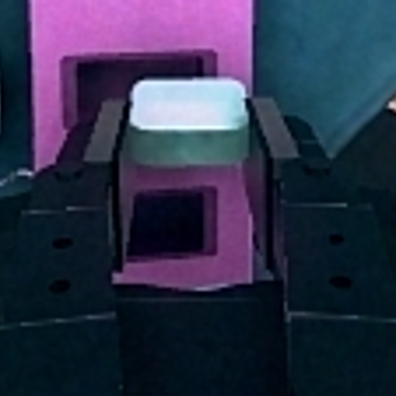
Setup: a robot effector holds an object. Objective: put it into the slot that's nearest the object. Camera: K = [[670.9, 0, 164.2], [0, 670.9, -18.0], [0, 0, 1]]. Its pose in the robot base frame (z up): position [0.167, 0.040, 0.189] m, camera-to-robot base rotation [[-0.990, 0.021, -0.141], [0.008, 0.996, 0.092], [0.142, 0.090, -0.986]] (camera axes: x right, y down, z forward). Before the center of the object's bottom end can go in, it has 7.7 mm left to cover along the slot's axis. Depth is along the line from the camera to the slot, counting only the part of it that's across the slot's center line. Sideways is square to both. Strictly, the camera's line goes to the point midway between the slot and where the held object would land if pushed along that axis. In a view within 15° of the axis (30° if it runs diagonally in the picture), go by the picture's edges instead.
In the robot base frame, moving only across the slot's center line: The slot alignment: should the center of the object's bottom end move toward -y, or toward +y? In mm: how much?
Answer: 0.4 mm -y
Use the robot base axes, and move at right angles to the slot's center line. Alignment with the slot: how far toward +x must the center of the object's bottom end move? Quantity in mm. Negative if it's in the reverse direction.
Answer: 10.8
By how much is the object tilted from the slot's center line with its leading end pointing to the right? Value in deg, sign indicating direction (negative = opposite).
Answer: 15.2
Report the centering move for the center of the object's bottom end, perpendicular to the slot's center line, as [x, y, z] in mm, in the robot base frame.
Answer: [10.8, -0.4, 0.0]
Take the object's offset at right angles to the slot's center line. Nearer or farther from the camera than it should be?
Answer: farther
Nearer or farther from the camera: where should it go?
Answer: nearer
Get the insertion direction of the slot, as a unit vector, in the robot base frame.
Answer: [0.00, 0.00, -1.00]
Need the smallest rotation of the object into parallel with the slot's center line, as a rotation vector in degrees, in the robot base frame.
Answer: [14, -10, 0]
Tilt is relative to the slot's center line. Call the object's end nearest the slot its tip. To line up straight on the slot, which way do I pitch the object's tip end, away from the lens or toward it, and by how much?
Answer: Away from the lens, 8.1°
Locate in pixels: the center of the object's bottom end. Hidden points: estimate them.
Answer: (188, 96)
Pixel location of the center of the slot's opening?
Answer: (141, 89)
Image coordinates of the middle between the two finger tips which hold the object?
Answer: (189, 149)
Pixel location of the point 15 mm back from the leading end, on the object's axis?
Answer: (188, 130)
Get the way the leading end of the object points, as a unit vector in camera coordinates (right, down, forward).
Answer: [0.03, -0.33, 0.94]
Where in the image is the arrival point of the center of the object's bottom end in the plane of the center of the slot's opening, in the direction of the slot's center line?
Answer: (182, 89)
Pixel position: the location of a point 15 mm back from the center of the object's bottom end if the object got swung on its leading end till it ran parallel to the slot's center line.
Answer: (200, 114)
